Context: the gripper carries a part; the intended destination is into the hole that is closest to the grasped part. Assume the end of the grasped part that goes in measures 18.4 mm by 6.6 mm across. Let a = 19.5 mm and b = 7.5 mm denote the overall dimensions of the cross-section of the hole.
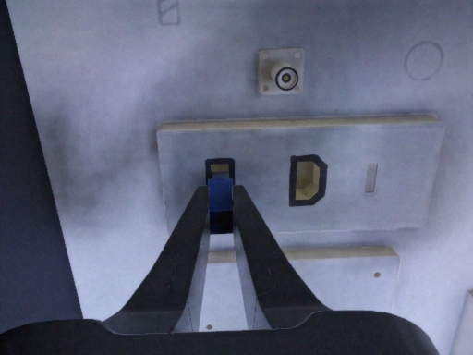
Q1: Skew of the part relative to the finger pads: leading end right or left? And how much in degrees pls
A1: 0 degrees
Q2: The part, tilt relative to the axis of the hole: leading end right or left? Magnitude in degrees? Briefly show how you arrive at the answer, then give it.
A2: Leading end at [221, 191]
20 mm back along its center line: [221, 214]
If it were straight, that would be at [220, 214]
The difference has a component of 0.7 px right
At about 2.63 px/mm, that's 0.7 / 2.63 = 0.3 mm
Its rear end leans asin(0.3 / 20) = 1° that way, so its leading end points left
Final answer: 1 degree left
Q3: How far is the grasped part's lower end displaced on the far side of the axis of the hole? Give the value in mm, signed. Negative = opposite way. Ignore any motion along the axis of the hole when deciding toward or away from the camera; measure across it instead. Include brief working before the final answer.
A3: Leading end at [221, 191], hole at [220, 185]
Gap along the axis ≈ 0.1 mm
Pushed straight in, it lands at [221, 191]
Its miss has a component of 6.0 px farther from the camera
Scale that way ≈ 2.11 px/mm
Offset = 6.0 / 2.11 = 2.8 mm
Final answer: 2.8
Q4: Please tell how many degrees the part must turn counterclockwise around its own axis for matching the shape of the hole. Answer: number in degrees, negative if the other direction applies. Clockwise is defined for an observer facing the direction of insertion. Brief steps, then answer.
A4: Across its leading end, its midline runs from [213, 191] to [228, 190]
Matched to the hole, that would run from [213, 191] to [228, 191]
So it's rolled about 1° counterclockwise
Final answer: -1
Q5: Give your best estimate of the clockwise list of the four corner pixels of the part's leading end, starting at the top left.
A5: [212, 172], [227, 171], [229, 209], [214, 210]
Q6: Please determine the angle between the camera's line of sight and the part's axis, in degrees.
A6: 27
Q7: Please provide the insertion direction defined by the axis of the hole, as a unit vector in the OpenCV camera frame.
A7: [-0.03, -0.41, 0.91]
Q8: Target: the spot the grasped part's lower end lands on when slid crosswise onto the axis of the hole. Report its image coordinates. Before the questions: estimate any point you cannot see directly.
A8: [220, 185]
